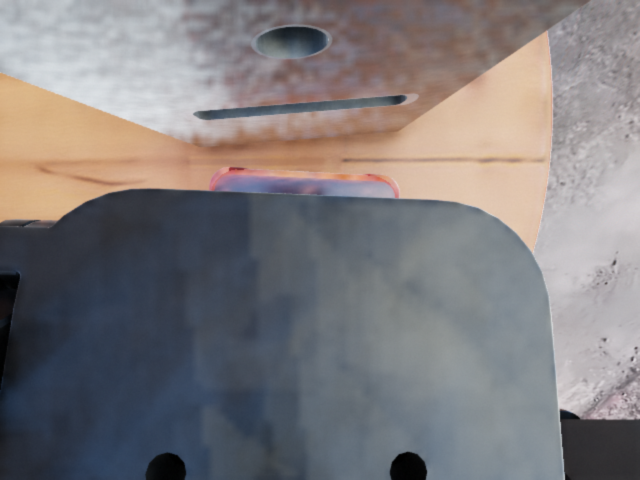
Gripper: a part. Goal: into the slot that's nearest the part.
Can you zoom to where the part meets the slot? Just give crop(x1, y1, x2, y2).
crop(100, 0, 460, 360)
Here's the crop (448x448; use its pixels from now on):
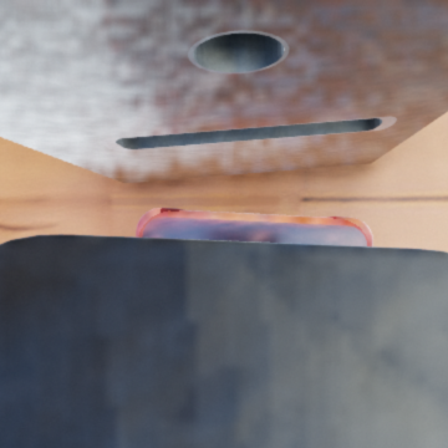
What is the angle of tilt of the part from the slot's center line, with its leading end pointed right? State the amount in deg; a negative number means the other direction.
7.4
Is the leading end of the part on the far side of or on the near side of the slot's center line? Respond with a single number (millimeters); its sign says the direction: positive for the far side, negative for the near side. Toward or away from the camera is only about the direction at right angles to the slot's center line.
5.0
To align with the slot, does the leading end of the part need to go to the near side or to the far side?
Near side
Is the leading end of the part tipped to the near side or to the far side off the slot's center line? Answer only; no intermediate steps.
Far side
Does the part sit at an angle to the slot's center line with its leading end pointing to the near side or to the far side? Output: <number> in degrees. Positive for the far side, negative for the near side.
1.9
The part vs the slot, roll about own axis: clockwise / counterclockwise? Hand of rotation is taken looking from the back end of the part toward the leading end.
Clockwise
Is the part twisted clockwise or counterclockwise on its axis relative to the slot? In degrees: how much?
Clockwise, 1.9 deg
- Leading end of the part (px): (258, 212)
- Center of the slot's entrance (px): (250, 134)
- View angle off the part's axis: 85.0 deg
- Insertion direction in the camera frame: [-0.08, -0.99, -0.15]
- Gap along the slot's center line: 24.0 mm
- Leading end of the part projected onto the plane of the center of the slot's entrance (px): (251, 138)
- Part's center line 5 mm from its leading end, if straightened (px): (259, 227)
